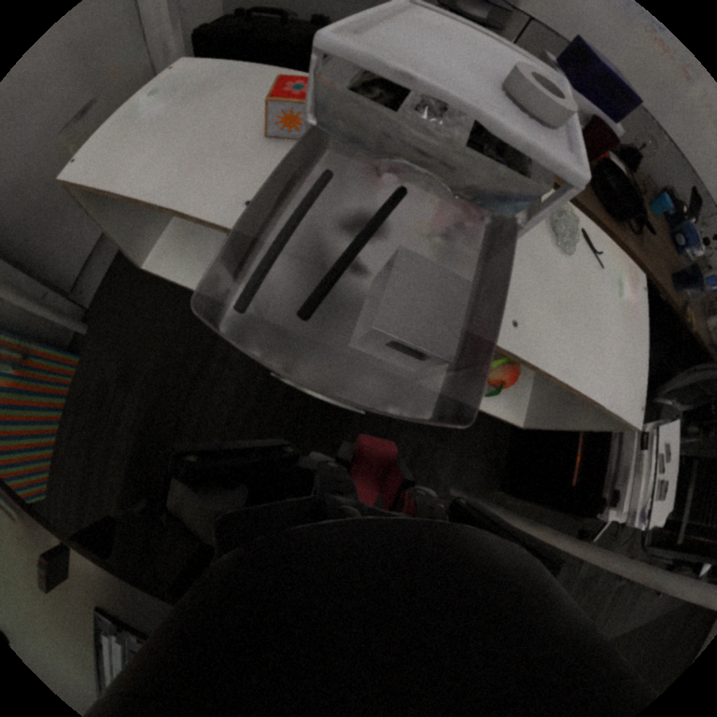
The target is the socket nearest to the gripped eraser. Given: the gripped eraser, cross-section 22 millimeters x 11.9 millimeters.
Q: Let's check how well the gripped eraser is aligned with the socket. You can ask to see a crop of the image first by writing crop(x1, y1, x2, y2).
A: crop(230, 300, 500, 570)
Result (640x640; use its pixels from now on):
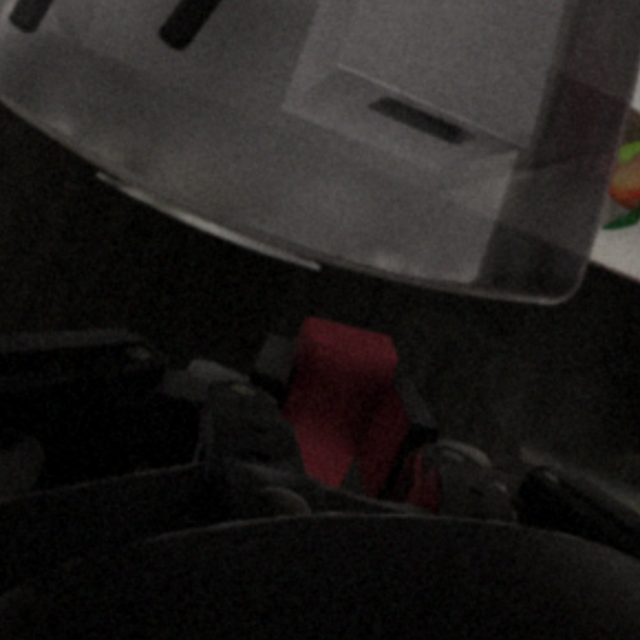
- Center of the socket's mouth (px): (423, 122)
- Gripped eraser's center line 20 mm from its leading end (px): (324, 404)
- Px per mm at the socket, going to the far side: 1.2
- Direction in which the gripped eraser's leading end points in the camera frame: [0.32, -0.92, -0.23]
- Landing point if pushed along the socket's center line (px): (420, 131)
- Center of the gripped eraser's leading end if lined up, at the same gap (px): (352, 336)

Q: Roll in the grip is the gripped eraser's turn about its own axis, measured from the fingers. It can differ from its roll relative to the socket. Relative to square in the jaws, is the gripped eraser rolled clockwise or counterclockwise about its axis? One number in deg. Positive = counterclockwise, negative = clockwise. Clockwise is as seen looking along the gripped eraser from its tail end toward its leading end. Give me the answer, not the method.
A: -10

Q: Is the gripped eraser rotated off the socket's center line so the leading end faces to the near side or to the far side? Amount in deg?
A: 25° to the near side

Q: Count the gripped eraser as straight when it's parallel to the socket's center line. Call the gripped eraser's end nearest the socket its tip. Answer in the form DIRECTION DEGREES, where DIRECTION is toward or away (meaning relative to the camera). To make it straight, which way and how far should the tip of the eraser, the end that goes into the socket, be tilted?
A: away 25

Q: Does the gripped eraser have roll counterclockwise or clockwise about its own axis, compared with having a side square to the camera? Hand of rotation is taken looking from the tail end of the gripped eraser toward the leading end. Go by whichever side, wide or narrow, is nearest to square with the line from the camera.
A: Clockwise

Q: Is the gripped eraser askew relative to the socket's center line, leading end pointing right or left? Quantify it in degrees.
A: 3° right

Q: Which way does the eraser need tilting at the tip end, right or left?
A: Left

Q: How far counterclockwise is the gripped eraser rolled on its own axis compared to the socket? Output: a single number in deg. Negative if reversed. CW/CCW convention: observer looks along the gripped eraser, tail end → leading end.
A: 2

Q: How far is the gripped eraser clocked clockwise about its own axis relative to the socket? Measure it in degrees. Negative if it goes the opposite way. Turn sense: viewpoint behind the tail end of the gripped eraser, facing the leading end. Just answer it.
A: -2

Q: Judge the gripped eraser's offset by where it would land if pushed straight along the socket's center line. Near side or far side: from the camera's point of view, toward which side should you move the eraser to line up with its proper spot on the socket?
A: Near side
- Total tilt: 26°
